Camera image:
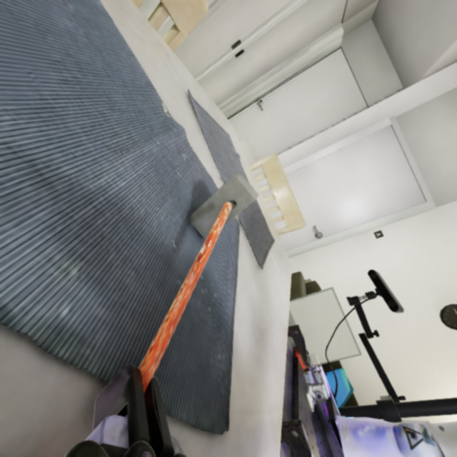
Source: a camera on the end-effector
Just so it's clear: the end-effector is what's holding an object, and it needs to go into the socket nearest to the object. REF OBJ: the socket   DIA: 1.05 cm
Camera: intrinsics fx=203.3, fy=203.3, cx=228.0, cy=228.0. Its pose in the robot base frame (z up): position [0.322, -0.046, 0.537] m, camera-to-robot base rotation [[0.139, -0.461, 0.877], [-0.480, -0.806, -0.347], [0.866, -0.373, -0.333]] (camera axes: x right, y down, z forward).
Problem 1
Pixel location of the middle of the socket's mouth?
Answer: (232, 204)

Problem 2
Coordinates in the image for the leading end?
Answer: (228, 205)

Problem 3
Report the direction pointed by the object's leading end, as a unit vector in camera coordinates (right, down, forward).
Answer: [0.28, -0.65, 0.70]

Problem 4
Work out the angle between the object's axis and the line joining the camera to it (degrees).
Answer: 39

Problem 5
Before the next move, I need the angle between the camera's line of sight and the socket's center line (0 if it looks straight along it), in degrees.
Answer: 16

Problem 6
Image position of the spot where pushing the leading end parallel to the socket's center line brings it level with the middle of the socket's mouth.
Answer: (233, 201)

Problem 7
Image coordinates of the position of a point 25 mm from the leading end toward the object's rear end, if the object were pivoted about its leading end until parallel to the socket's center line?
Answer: (222, 210)

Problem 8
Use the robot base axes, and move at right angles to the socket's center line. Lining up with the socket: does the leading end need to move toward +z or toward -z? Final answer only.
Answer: -z

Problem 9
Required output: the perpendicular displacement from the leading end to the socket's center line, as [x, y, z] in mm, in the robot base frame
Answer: [-0.4, -2.0, -2.5]

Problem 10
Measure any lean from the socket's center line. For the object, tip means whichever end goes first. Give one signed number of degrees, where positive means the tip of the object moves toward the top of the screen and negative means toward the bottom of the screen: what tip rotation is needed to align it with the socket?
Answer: -25

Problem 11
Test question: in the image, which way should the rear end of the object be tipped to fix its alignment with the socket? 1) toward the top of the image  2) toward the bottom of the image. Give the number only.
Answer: 1

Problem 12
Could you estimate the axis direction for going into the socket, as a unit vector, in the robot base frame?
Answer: [0.98, -0.21, 0.00]

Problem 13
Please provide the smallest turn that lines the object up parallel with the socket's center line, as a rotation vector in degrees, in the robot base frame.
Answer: [3, 15, -20]

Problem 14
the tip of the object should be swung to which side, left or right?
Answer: left

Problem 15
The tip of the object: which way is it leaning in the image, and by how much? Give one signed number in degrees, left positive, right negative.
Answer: -4°

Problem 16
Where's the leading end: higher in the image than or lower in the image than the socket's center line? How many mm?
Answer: 3 mm higher
